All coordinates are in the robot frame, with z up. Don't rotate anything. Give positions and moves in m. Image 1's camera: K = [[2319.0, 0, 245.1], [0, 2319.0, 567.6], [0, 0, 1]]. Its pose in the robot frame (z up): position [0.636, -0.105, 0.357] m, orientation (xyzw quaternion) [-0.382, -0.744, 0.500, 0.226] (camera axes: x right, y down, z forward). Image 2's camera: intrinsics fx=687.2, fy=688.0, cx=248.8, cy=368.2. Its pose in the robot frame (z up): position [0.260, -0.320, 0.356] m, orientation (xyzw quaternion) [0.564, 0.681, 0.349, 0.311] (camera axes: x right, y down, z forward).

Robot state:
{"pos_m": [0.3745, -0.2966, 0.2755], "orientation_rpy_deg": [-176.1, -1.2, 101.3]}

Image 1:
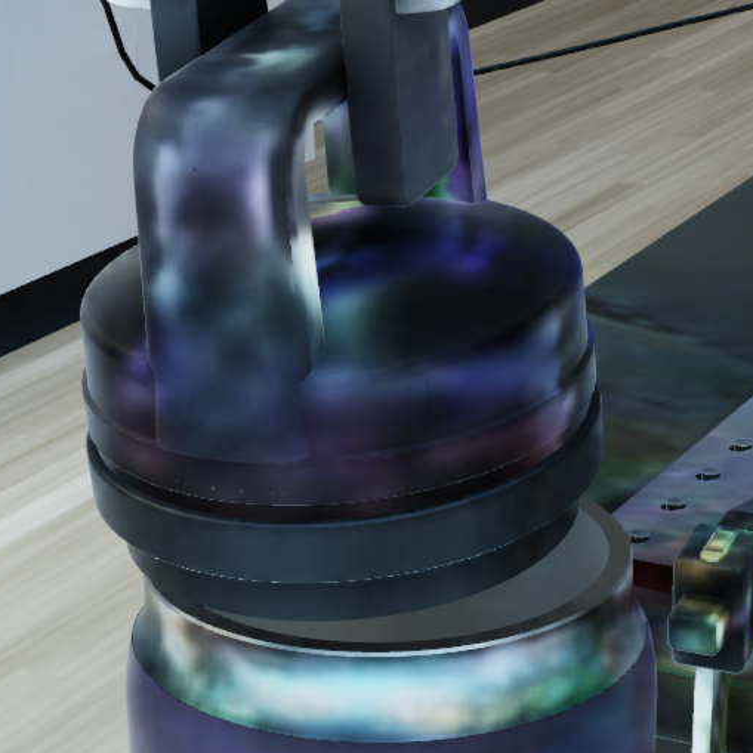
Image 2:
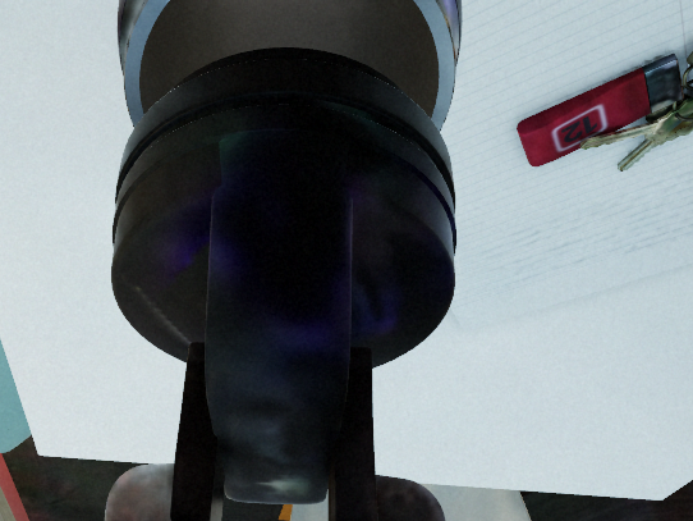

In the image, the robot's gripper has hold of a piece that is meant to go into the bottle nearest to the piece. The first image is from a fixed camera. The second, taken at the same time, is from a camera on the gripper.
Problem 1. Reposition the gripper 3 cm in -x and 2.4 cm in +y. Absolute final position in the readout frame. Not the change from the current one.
[0.3445, -0.2726, 0.2755]

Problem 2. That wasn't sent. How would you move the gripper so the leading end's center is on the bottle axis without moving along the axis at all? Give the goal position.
[0.3625, -0.2985, 0.2755]
